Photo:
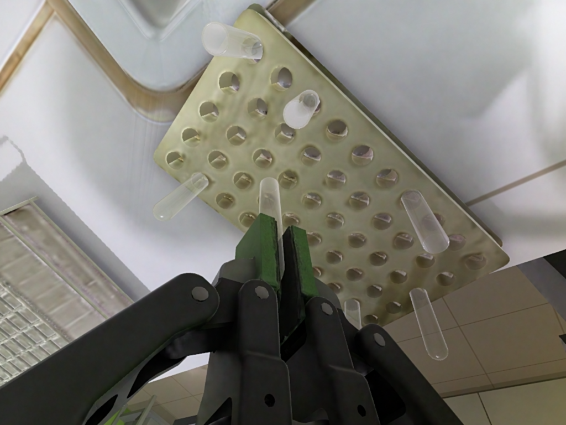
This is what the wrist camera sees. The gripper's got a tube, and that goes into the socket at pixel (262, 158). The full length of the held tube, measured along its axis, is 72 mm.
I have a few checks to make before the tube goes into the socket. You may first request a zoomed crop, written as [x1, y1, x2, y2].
[200, 110, 320, 230]
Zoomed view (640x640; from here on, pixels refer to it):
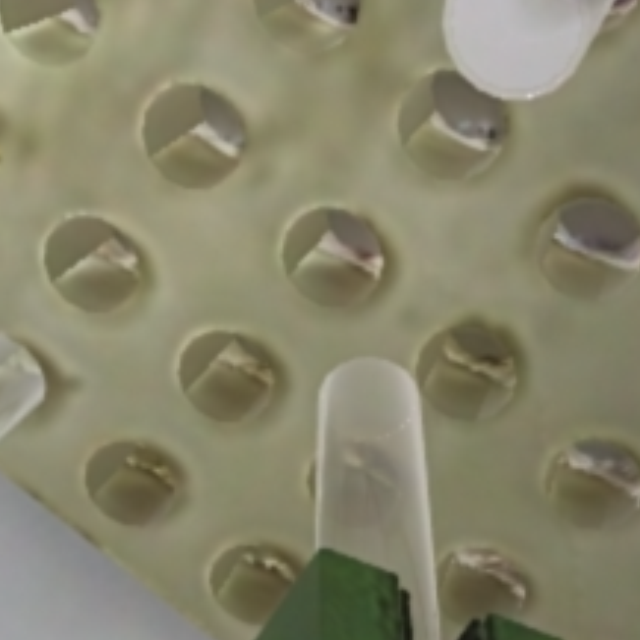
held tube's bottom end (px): (368, 399)
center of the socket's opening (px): (331, 258)
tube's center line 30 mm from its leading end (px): (374, 563)
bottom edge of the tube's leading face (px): (369, 442)
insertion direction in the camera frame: [0.18, -0.46, 0.87]
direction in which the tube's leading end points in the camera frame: [-0.06, -0.60, 0.80]
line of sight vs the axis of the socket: 22.1°
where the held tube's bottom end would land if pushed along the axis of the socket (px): (397, 350)
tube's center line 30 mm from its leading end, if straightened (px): (298, 517)

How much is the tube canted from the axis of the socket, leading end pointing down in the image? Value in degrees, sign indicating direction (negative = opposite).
-9.5

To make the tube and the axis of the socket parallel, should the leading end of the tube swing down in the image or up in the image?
down

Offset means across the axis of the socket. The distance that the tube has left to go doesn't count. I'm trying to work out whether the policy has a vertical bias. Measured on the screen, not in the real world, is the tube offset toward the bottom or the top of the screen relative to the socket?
Bottom

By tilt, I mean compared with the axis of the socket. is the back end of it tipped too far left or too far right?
right
